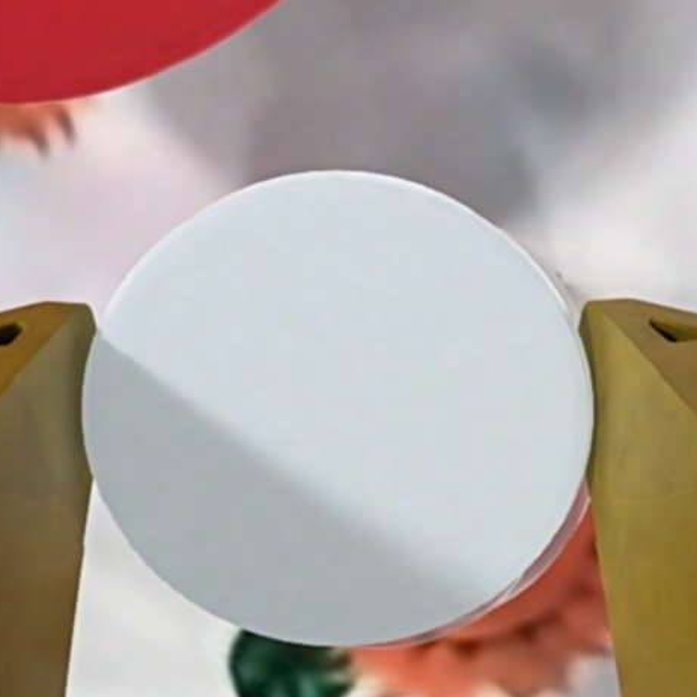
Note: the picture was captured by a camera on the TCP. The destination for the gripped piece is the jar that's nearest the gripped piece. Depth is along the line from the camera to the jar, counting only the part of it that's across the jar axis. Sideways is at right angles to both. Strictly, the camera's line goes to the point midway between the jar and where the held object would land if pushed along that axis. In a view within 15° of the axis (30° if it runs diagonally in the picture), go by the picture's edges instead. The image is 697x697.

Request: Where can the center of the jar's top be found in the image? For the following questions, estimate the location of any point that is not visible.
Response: x=347, y=498
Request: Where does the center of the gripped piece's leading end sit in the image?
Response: x=337, y=405
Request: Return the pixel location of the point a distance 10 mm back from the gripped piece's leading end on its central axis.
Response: x=337, y=433
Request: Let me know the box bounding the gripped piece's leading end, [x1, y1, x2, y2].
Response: [104, 171, 571, 605]
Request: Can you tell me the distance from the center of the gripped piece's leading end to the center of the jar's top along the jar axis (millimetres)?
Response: 8.0
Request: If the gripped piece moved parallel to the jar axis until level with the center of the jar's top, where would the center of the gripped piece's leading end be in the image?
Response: x=353, y=386
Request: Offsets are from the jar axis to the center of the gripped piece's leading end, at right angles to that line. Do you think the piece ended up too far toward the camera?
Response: Yes
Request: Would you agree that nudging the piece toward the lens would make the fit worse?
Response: Yes
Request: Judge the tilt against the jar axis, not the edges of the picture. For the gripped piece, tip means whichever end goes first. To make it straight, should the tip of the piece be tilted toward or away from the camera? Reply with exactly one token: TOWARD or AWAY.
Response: TOWARD
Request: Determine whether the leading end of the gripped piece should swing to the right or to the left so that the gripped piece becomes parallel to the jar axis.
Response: Right
